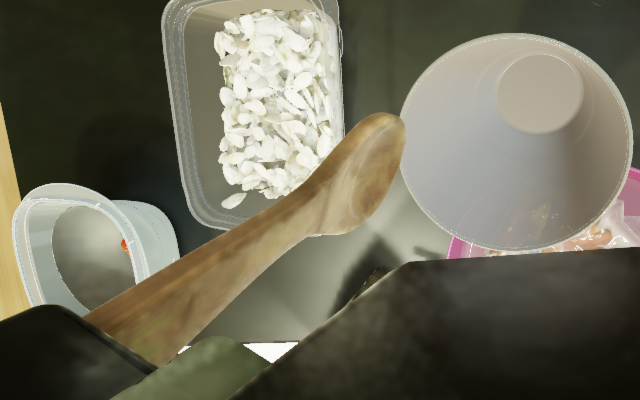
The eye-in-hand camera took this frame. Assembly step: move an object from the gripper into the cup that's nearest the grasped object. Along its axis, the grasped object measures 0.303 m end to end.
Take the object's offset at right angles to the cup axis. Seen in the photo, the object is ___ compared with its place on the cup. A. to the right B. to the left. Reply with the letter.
B
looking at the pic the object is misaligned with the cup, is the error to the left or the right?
to the left
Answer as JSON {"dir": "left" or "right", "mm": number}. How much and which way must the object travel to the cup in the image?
{"dir": "right", "mm": 47}
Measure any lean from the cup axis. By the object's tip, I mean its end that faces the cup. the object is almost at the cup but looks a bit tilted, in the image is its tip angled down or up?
its tip is angled down.
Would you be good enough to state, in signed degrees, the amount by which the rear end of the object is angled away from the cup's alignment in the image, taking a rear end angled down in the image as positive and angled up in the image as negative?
-3°
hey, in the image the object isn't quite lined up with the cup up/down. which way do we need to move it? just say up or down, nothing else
up
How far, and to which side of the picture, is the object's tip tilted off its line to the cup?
3° to the left
